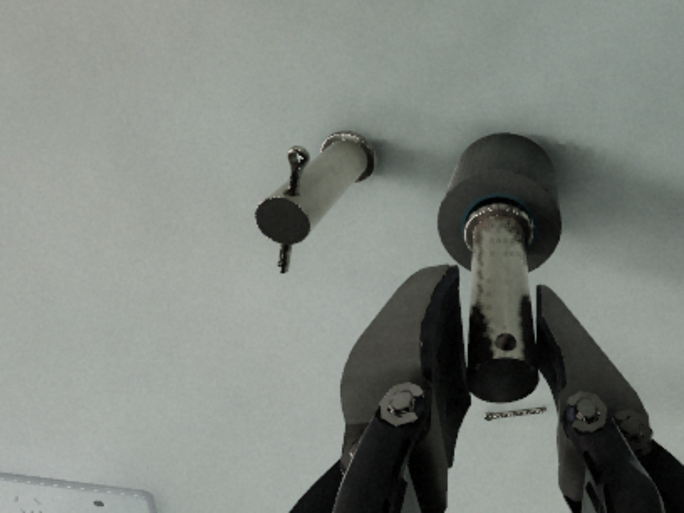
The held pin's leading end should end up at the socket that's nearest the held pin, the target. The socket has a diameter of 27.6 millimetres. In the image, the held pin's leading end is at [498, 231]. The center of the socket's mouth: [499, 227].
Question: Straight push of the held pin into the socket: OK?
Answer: Not yet. Tilt the held pin's rear end 5° to the left and 7° toward the viewer, pivoting on its leading end. Shift the held pin 2 mm away from the viewer. Then push it straight in.
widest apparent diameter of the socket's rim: 69 px
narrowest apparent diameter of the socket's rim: 59 px
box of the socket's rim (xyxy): [465, 197, 533, 256]
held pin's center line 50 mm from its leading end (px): [501, 336]
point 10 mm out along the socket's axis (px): [497, 240]
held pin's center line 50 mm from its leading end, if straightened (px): [487, 320]
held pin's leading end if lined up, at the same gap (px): [498, 234]
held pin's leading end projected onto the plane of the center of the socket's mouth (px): [499, 223]
